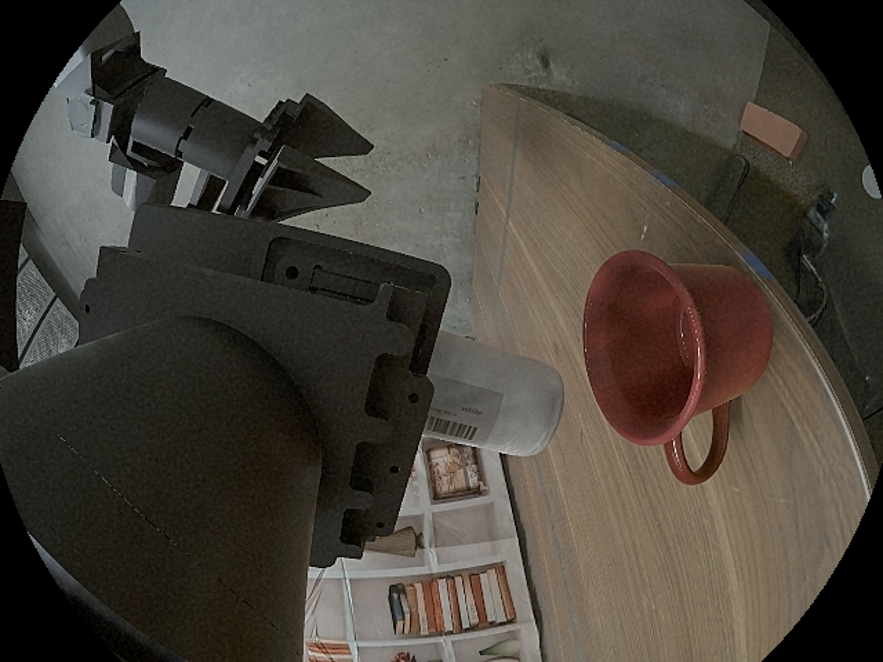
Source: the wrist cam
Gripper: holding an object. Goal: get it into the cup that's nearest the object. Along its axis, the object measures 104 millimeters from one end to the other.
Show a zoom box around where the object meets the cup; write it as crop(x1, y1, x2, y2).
crop(370, 200, 740, 570)
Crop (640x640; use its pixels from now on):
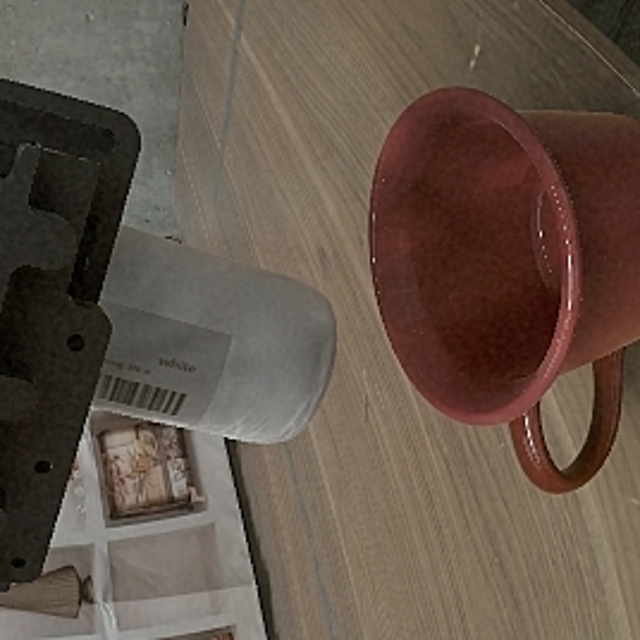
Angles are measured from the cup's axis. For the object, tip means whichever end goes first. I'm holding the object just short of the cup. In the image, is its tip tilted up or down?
Down
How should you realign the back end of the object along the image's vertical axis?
Tilt it down
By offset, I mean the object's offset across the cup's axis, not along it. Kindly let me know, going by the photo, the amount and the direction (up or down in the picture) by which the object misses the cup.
Down, 22.8 mm
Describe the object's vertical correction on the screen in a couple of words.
Move it up
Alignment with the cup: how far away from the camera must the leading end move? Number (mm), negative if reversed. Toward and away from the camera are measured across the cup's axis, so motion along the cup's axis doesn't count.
-28.1
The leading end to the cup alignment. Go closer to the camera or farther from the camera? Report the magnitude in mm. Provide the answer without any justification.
Closer, 28.1 mm
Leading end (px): x=307, y=368
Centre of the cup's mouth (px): x=447, y=260
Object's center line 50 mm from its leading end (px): x=145, y=326
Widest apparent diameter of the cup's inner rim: 315 px
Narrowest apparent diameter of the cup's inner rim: 185 px
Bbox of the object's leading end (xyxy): [279, 301, 341, 437]
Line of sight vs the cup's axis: 53 degrees
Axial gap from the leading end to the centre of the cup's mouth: 36.2 mm
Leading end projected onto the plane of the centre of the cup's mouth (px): x=409, y=347
